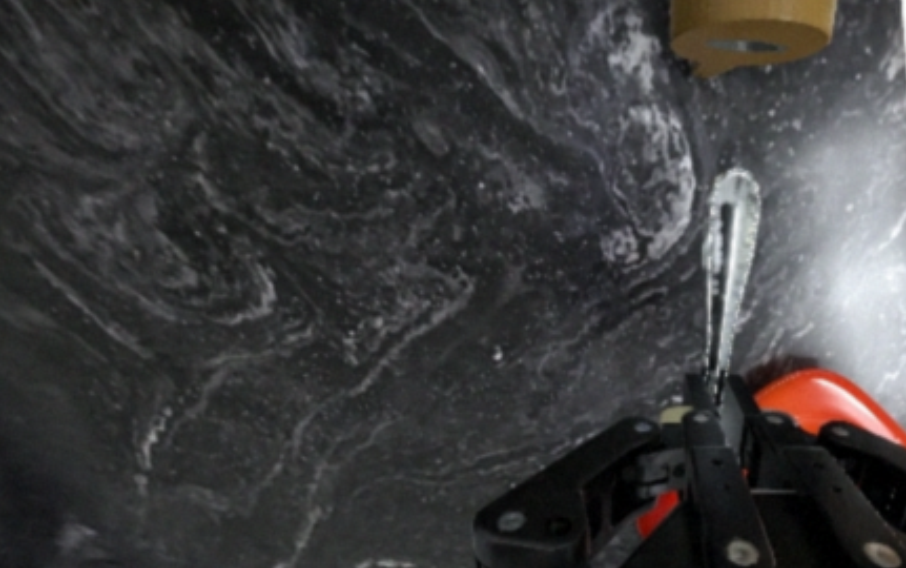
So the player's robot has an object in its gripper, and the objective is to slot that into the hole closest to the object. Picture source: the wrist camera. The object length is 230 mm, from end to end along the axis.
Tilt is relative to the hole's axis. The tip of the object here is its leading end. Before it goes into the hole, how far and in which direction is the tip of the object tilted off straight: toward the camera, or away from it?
4° away from the camera
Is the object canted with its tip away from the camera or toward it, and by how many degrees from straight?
Tip away from the camera, 4°
